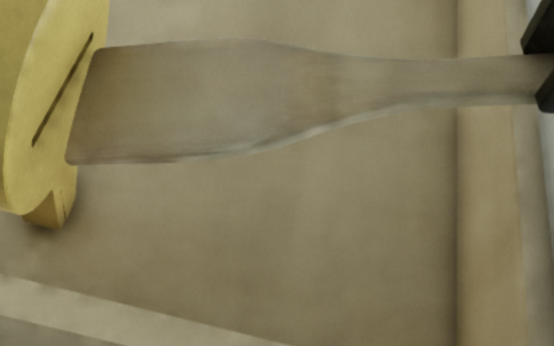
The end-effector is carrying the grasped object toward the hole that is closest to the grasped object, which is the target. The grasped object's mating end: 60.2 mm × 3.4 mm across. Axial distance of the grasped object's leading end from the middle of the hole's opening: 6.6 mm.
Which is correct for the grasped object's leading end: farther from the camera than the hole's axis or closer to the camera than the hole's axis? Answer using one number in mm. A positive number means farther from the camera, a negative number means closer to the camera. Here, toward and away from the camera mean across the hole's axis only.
0.9

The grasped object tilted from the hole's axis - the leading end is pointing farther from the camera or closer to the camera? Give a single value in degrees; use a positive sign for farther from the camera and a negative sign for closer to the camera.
8

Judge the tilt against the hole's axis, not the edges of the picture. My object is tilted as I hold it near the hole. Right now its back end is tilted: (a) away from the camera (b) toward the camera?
b

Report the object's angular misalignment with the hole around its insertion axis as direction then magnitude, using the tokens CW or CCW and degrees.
CCW 2

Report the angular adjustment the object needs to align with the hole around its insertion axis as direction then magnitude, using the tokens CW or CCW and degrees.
CW 2

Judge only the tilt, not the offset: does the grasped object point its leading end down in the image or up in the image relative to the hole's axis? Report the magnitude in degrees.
down, 18 degrees
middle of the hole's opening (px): (64, 85)
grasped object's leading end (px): (78, 103)
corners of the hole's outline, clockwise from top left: (93, 29), (93, 38), (31, 149), (31, 141)
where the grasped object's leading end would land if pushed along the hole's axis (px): (61, 98)
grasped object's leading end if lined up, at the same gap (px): (81, 89)
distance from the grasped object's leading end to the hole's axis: 5.4 mm
